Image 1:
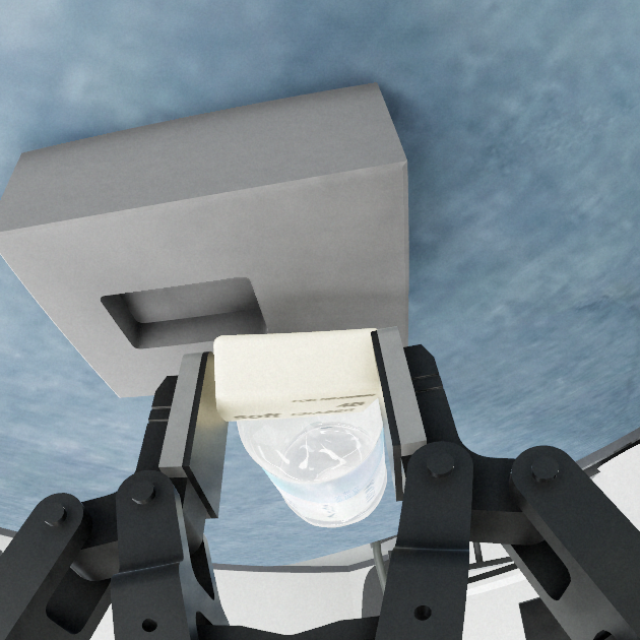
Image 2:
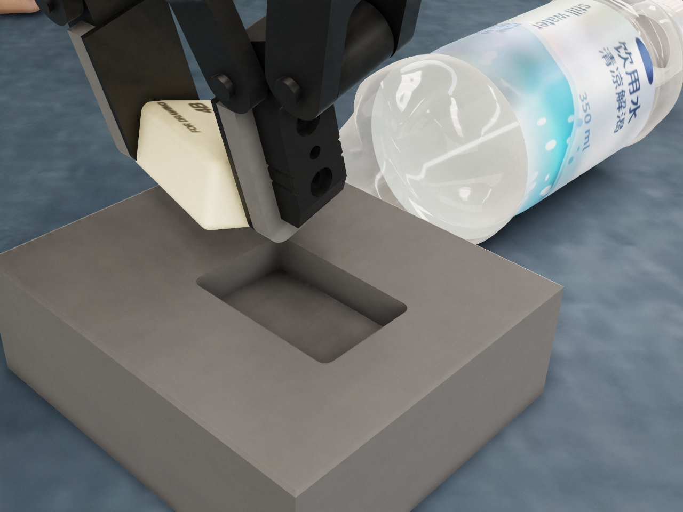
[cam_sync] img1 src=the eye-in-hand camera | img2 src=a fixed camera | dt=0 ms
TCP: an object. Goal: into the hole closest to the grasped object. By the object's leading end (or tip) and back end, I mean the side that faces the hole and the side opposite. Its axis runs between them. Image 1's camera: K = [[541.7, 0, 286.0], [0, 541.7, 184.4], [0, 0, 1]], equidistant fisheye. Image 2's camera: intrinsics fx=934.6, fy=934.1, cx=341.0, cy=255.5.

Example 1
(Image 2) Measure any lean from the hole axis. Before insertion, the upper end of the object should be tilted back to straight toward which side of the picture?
Left
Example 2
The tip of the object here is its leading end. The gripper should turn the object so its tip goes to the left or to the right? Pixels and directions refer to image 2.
So the tip goes to the right.
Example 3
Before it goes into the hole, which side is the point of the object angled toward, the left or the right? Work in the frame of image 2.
It's angled toward the left.
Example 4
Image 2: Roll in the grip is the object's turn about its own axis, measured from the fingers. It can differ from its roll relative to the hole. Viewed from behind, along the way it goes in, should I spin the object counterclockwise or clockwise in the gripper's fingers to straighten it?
counterclockwise
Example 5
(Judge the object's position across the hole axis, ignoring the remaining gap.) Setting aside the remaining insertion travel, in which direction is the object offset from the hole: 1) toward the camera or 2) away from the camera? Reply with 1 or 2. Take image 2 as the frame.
2
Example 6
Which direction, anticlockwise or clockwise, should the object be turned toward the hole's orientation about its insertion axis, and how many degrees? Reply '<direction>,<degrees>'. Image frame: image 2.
anticlockwise,15
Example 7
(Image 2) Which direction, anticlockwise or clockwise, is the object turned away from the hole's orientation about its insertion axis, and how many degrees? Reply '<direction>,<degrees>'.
clockwise,15
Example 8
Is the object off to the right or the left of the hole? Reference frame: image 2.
It's off to the left.
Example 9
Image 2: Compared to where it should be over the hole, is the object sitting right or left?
left
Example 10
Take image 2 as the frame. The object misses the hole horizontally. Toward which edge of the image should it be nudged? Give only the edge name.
right
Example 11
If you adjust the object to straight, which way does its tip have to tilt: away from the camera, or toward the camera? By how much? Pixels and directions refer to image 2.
Away from the camera, 8 degrees
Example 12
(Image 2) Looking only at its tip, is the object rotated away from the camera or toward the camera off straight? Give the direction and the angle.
Toward the camera, 8°
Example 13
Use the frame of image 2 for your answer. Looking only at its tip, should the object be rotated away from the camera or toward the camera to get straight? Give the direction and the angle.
Away from the camera, 8°
